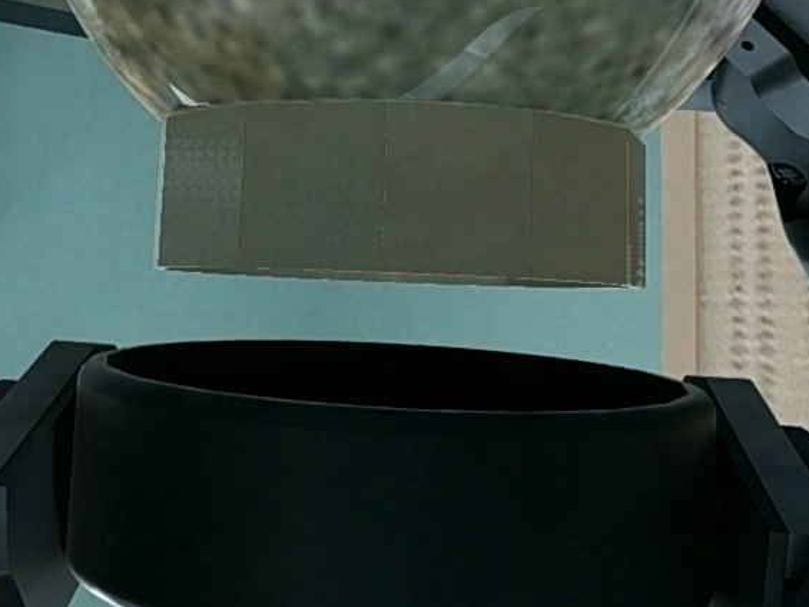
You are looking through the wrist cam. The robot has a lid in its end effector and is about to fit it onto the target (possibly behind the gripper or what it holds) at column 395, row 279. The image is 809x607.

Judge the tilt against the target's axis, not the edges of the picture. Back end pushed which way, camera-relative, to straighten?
Toward the camera.
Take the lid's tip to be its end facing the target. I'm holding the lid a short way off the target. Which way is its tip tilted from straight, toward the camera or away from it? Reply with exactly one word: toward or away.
toward
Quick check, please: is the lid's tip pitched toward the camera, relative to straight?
Yes
